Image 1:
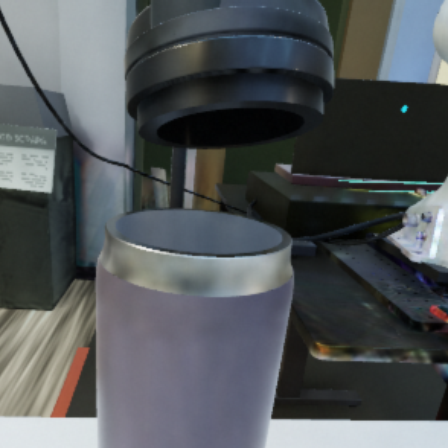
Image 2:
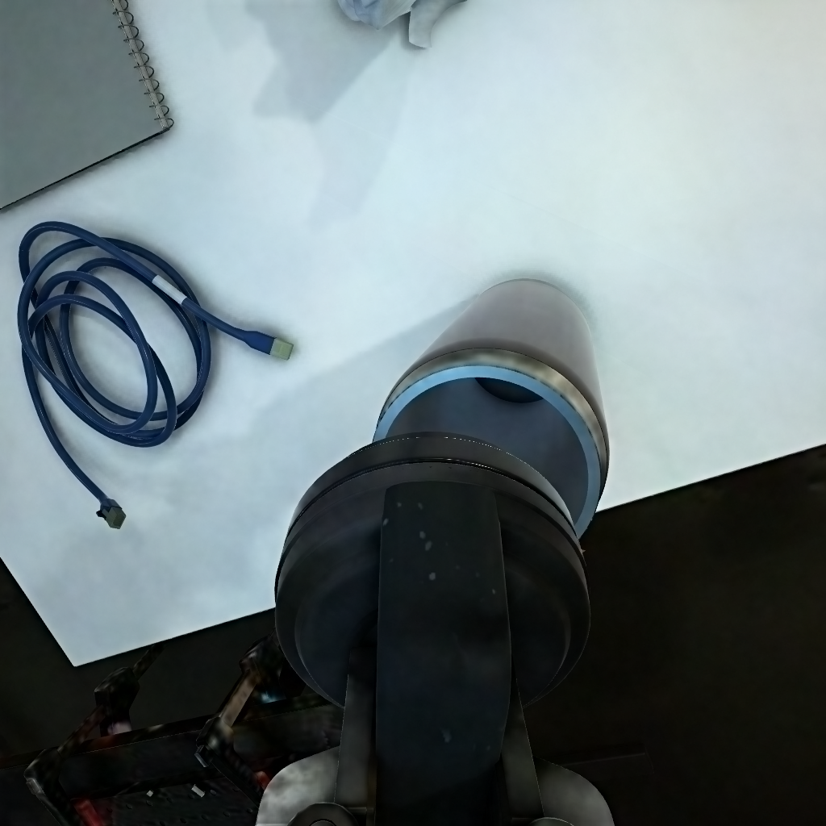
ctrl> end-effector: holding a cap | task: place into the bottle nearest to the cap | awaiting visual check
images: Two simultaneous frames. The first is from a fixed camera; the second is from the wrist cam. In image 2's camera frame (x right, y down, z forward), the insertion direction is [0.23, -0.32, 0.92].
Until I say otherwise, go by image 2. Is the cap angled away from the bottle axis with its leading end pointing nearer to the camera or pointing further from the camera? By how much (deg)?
nearer, 7°
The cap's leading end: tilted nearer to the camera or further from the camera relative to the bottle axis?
nearer
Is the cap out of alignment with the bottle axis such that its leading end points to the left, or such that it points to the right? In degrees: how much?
left, 15°
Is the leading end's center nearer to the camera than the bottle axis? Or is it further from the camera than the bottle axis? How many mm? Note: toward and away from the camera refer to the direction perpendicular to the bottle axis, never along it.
further, 3.3 mm
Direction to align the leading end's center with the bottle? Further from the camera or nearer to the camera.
nearer
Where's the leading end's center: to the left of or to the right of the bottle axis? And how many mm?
left, 8.1 mm
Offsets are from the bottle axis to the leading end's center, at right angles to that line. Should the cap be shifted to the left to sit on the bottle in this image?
No
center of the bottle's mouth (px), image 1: (199, 227)
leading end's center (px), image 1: (229, 130)
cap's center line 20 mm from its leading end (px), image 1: (226, 76)
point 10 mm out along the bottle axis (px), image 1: (201, 204)
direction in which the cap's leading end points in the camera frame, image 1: [0.05, 0.99, 0.10]
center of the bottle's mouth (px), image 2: (480, 477)
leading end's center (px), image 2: (430, 536)
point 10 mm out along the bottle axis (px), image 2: (476, 490)
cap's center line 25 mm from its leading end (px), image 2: (431, 606)
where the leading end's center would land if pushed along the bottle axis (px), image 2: (454, 477)
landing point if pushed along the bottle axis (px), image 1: (219, 230)
